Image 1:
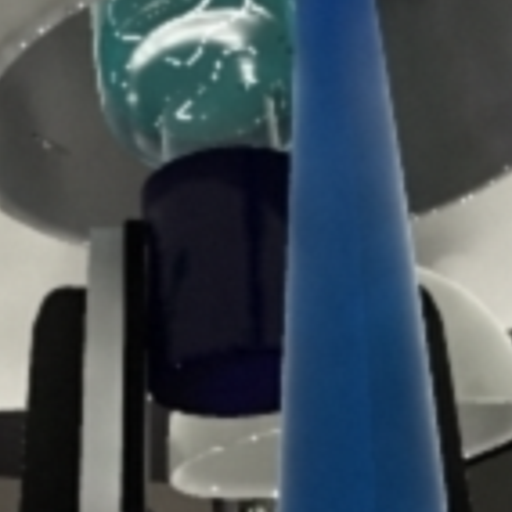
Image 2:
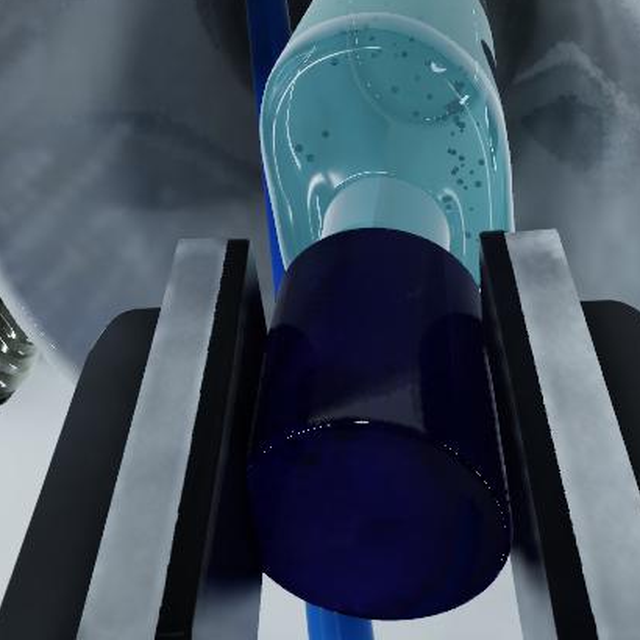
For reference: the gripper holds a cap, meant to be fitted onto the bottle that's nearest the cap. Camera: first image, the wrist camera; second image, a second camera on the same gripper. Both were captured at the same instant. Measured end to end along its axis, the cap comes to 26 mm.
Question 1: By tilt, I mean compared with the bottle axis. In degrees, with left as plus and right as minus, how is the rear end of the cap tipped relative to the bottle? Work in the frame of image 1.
+2°
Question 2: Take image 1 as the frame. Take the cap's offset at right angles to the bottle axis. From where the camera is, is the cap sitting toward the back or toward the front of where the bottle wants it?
front
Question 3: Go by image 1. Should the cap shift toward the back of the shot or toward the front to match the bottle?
Toward the back
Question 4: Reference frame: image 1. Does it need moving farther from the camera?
Yes.
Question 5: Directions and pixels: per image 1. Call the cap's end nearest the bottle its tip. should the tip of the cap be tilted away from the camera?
no
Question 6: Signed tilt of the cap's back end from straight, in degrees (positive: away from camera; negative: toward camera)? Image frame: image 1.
-5°
